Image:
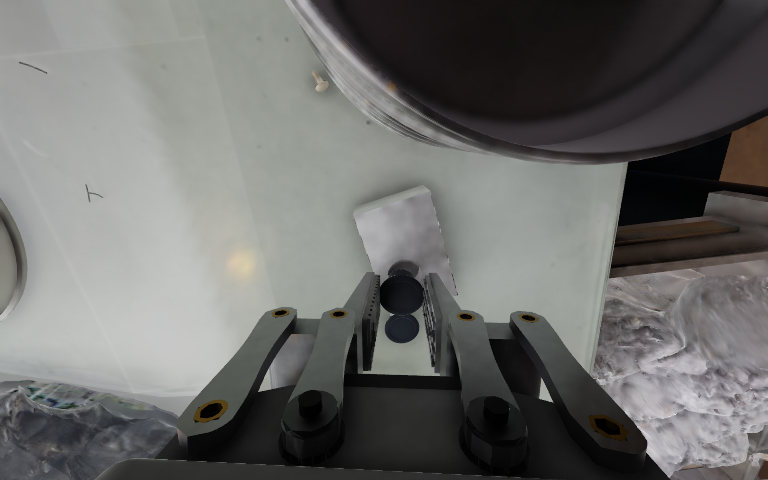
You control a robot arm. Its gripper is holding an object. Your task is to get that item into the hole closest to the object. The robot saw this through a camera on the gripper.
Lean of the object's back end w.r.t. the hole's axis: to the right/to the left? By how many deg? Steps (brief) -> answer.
Leading end at (401, 281)
10 mm back along its center line: (401, 289)
If it were straight, that would be at (403, 289)
The difference has a component of 2.0 px to the left
At about 1.79 px/mm, that's 2.0 / 1.79 = 1.1 mm
Its back end leans asin(1.1 / 10) = 6° that way, so its leading end points to the right
Answer: Left, 6 degrees
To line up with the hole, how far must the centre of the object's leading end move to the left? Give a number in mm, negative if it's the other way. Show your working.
Leading end at (401, 281), hole at (404, 275)
Gap along the axis ≈ 11.4 mm
Pushed straight in, it lands at (399, 272)
Its miss has a component of 4.7 px to the left
Scale that way ≈ 1.59 px/mm
Offset = 4.7 / 1.59 = 3.0 mm
Answer: -3.0
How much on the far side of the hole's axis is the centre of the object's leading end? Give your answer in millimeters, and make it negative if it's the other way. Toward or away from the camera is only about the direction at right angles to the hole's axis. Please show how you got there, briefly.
Leading end at (401, 281), hole at (404, 275)
Gap along the axis ≈ 11.4 mm
Pushed straight in, it lands at (399, 272)
Its miss has a component of 4.0 px nearer to the camera
Scale that way ≈ 1.43 px/mm
Offset = 4.0 / 1.43 = 2.8 mm
Answer: -2.8
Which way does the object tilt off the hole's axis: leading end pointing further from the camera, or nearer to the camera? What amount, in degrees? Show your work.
If it were straight, the object would be seen about 28° from end-on
It's seen about 29° from end-on
Its back end leans 29 - 28 = 1° further from the camera, so its leading end points nearer to the camera
Answer: Nearer, 1 degree
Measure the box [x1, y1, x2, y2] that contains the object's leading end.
[387, 268, 415, 293]
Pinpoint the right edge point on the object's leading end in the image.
(414, 278)
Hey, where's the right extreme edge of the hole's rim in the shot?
(421, 271)
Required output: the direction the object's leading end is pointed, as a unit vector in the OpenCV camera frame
[0.05, -0.36, 0.93]
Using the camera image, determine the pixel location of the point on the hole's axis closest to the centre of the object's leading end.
(407, 283)
